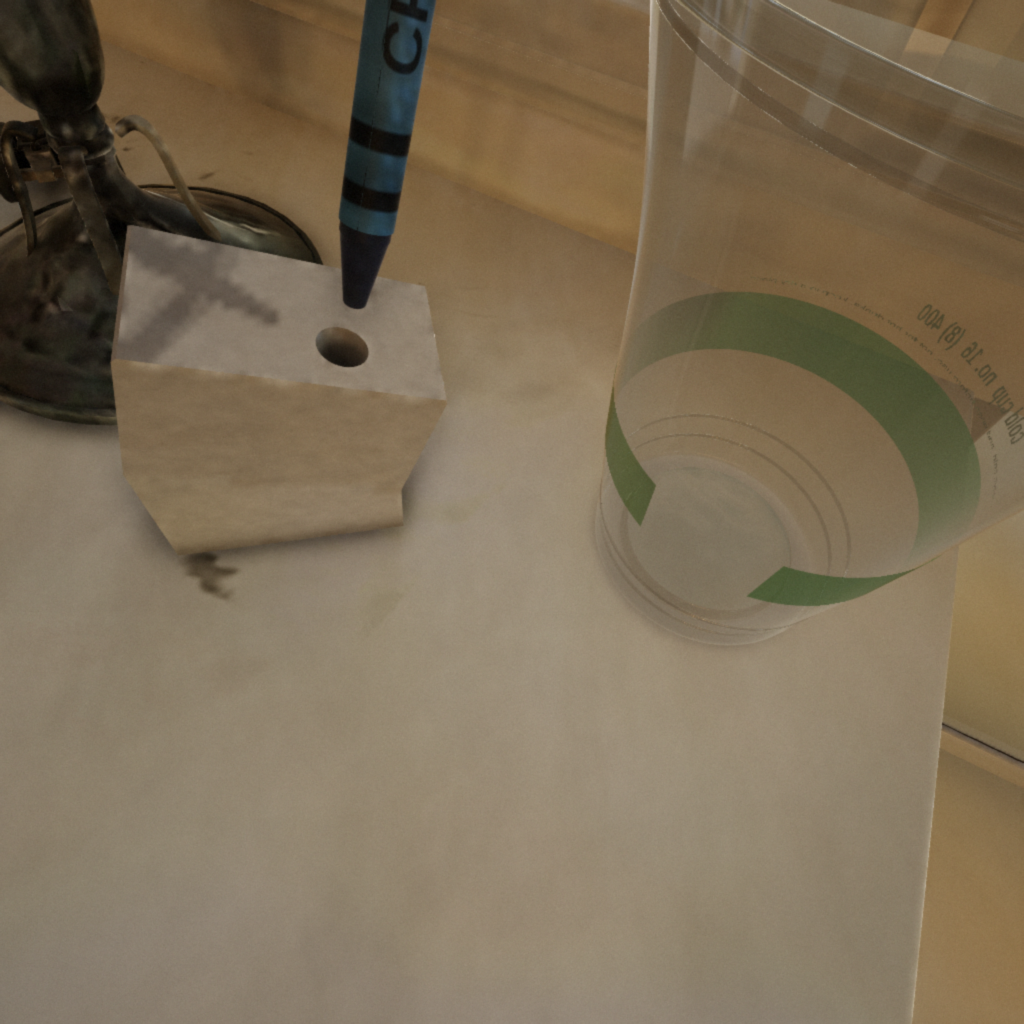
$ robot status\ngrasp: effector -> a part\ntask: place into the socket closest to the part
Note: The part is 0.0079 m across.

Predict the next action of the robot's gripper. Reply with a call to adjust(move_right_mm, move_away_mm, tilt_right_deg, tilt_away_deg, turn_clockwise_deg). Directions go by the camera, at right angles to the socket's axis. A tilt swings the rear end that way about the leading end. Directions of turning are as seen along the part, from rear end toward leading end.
adjust(0.1, 0.4, 7, -16, 0)
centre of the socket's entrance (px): [342, 346]
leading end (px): [354, 305]
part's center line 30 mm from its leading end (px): [388, 83]
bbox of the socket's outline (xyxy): [315, 327, 368, 367]
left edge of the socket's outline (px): [316, 337]
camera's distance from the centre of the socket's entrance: 11.3 cm
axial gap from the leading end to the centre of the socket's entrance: 9.6 mm
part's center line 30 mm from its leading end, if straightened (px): [409, 117]
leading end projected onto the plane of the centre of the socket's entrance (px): [341, 348]
